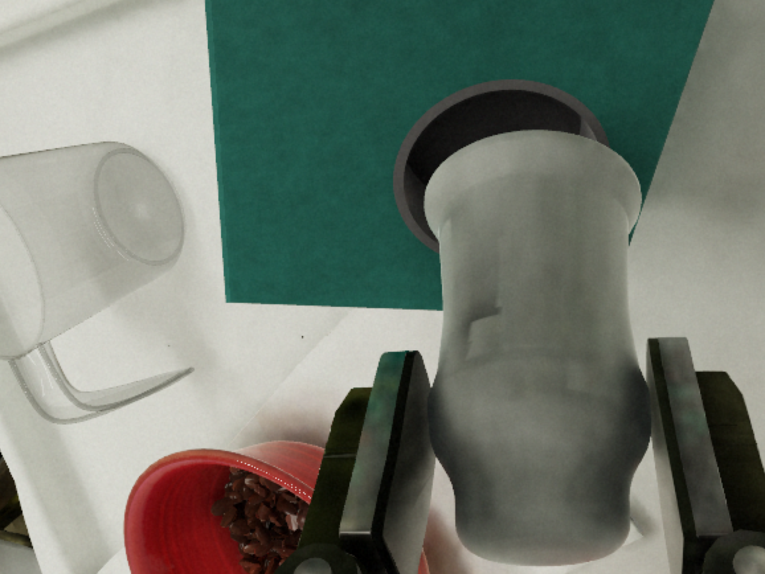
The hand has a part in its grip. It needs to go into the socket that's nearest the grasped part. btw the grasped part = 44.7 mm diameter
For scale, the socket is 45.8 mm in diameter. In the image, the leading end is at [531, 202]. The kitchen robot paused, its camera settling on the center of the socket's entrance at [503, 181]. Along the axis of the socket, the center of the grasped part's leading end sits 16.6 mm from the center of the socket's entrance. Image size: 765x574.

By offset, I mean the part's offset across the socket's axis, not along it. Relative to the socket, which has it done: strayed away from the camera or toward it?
toward
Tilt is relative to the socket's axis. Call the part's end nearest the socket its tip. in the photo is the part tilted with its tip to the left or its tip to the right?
right
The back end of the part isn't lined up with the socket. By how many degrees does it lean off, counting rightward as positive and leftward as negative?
-11°
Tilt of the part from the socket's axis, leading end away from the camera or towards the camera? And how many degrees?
15 deg towards
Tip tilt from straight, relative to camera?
15° toward the camera.
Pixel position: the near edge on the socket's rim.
[479, 94]
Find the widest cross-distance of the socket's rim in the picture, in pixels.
200
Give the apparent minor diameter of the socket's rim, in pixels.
166
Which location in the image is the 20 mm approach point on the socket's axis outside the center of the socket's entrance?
[516, 233]
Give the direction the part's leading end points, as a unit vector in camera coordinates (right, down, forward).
[0.00, -0.84, 0.54]
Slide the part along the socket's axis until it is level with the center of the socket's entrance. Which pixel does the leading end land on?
[519, 160]
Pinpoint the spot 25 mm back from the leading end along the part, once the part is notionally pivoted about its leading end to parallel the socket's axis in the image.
[554, 279]
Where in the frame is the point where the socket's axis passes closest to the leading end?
[514, 224]
